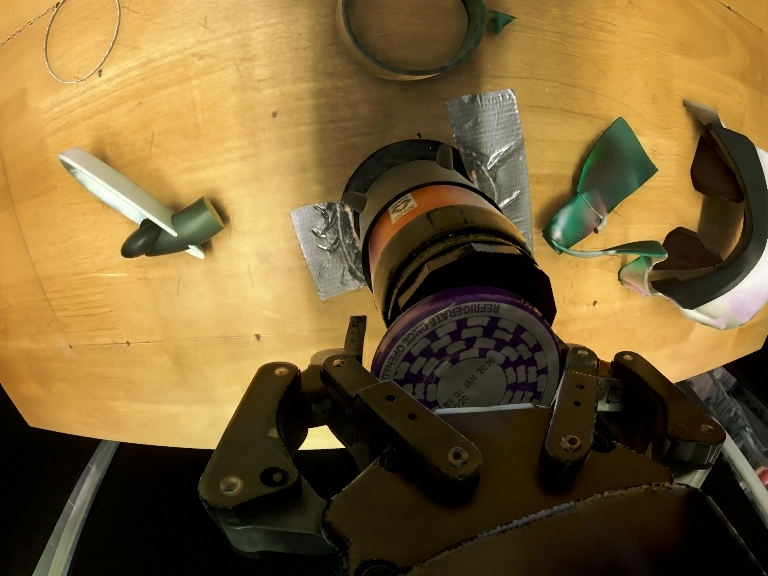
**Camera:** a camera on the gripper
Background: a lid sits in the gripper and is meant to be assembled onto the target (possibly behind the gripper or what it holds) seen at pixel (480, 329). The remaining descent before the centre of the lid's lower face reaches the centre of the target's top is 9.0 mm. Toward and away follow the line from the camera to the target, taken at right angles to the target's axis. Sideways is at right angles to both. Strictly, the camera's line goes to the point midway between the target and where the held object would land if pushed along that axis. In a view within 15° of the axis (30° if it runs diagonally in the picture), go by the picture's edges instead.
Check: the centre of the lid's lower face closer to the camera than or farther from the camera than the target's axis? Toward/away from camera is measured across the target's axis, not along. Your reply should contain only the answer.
farther
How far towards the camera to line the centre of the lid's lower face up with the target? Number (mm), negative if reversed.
9.7
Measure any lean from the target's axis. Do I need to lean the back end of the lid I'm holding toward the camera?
No.
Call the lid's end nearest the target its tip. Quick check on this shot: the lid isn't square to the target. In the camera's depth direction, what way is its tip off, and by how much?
Away from the camera, 11°
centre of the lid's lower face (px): [466, 377]
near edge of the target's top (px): [451, 260]
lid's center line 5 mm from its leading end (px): [470, 384]
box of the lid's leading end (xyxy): [370, 285, 554, 449]
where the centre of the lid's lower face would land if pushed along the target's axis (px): [460, 361]
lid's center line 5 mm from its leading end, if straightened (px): [470, 387]
